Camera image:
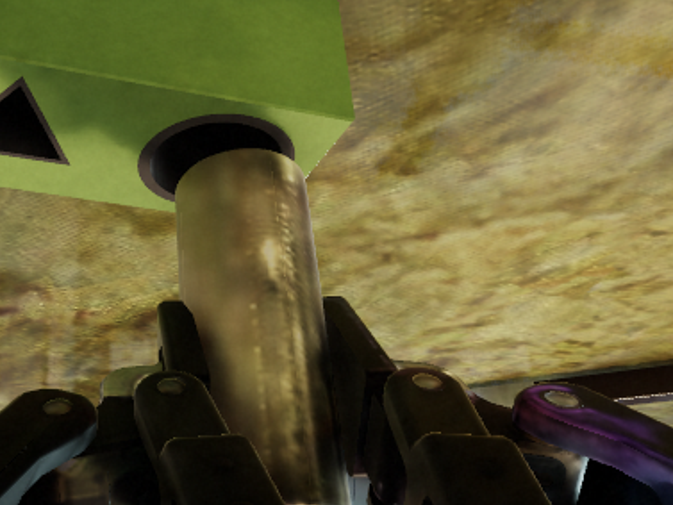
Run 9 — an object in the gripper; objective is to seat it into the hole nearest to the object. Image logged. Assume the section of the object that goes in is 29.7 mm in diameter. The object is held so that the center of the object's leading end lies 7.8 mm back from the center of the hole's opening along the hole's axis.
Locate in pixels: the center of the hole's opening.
(215, 164)
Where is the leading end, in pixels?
(239, 189)
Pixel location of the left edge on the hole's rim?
(150, 170)
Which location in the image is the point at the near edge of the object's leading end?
(237, 147)
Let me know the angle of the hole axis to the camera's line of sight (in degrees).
54
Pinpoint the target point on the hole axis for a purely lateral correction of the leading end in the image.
(216, 191)
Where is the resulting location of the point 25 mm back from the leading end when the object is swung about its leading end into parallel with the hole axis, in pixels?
(245, 285)
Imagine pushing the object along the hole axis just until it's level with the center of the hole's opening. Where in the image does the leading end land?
(237, 162)
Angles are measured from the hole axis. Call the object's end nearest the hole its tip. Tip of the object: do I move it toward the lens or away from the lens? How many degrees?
Toward the lens, 4°
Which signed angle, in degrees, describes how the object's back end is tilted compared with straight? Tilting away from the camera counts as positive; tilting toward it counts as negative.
-4°
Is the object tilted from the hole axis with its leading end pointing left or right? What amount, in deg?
1 degree left
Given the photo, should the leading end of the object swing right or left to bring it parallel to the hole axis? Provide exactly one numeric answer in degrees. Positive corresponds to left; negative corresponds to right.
-1
